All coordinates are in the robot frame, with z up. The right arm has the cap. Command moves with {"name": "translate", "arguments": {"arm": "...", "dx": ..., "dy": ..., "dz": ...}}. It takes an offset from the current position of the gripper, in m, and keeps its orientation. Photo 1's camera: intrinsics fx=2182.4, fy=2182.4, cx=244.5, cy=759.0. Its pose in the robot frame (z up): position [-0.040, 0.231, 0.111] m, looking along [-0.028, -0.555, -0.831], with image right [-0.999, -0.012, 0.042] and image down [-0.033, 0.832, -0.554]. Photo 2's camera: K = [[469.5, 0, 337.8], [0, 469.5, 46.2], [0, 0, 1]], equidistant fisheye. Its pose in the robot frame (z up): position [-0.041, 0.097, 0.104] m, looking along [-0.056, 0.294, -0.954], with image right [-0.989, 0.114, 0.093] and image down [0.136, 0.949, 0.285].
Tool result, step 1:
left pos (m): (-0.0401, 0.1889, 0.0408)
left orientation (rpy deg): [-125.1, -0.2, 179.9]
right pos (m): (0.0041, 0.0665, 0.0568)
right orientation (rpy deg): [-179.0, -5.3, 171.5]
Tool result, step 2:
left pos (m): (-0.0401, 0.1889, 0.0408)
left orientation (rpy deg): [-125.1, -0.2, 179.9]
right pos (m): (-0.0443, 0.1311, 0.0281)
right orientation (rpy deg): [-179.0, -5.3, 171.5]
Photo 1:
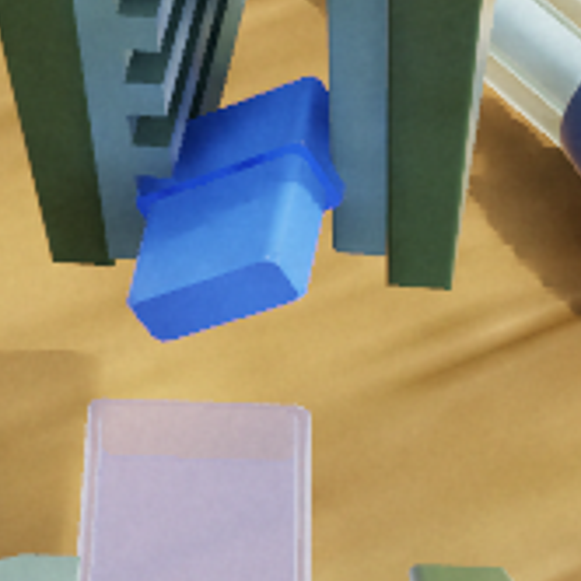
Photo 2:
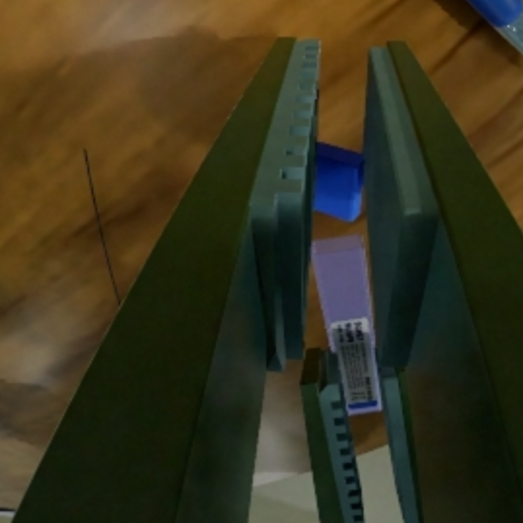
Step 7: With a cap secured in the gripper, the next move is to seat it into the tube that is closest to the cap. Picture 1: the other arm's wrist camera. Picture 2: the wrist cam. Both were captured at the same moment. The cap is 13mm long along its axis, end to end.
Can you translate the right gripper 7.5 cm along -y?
{"name": "translate", "arguments": {"arm": "right", "dx": 0.0000, "dy": -0.0750, "dz": 0.0000}}
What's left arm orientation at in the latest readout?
[-125.1, -0.2, 179.9]
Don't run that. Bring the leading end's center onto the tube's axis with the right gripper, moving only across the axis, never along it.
{"name": "translate", "arguments": {"arm": "right", "dx": 0.0006, "dy": 0.0000, "dz": -0.0001}}
